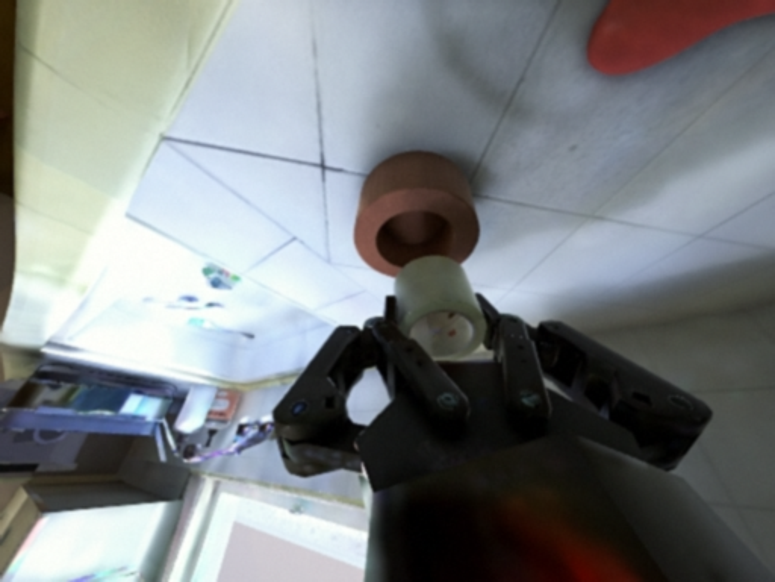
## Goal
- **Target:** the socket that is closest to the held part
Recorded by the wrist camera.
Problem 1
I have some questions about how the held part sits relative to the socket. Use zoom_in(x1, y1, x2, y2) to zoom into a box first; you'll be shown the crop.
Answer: zoom_in(320, 170, 540, 390)
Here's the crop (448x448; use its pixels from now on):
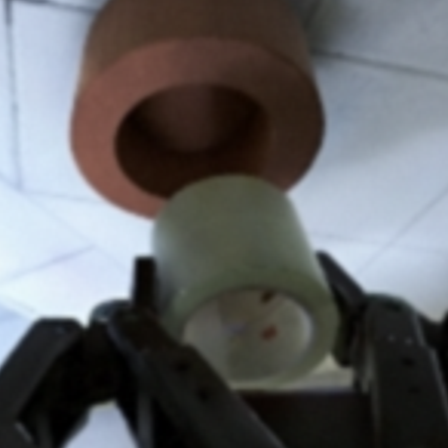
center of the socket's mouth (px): (193, 150)
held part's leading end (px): (224, 241)
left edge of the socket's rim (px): (114, 157)
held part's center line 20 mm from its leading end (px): (232, 276)
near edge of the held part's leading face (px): (219, 175)
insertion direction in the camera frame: [0.04, -0.83, 0.56]
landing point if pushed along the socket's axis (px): (221, 197)

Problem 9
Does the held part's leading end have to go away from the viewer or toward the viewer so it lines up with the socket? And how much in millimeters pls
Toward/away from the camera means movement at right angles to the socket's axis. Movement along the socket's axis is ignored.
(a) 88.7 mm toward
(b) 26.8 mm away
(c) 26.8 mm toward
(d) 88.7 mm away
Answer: c

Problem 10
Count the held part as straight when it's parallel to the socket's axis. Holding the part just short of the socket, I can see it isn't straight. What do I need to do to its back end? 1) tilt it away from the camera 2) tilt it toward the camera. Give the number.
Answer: 1

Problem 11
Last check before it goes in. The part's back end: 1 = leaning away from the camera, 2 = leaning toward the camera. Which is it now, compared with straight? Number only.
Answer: 2

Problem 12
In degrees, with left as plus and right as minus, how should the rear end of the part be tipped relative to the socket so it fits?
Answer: +5°

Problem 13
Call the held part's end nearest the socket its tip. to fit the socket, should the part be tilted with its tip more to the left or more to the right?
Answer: right

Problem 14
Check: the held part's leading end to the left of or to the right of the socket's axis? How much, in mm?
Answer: 9.3 mm right

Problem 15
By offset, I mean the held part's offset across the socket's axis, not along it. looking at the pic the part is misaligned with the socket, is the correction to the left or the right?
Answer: to the left
